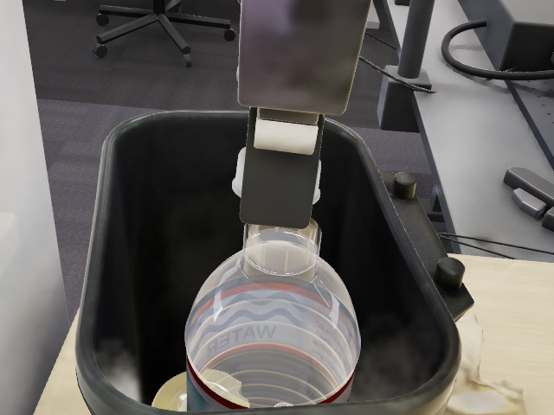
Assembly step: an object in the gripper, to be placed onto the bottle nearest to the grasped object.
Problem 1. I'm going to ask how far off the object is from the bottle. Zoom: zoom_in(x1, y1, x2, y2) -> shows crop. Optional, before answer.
zoom_in(180, 140, 350, 310)
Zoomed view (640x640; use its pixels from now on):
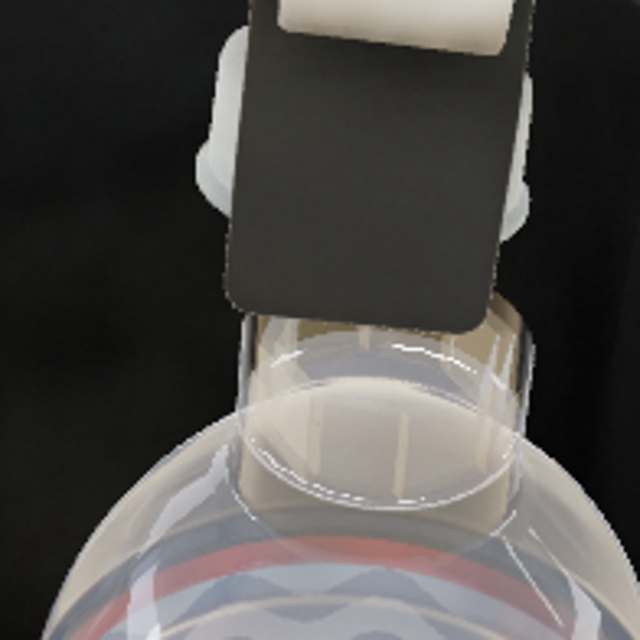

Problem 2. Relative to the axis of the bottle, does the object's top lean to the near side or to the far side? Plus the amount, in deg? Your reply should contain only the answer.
11.5° to the far side

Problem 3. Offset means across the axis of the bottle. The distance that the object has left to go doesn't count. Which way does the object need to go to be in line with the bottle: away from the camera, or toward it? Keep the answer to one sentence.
It needs to go toward the camera.

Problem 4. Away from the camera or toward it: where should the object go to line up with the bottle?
Toward it

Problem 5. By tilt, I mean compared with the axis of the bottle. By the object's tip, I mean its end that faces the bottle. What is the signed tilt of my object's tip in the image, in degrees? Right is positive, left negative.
-2.3°

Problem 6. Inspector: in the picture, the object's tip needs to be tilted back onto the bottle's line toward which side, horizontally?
Right
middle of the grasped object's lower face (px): [361, 190]
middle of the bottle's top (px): [388, 338]
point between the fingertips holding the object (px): [363, 231]
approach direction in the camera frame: [-0.07, 0.81, 0.58]
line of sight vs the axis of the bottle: 53.0°
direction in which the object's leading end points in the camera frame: [-0.12, 0.91, 0.40]
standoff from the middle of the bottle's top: 8.3 mm
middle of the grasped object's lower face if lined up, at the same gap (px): [395, 259]
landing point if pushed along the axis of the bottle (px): [355, 267]
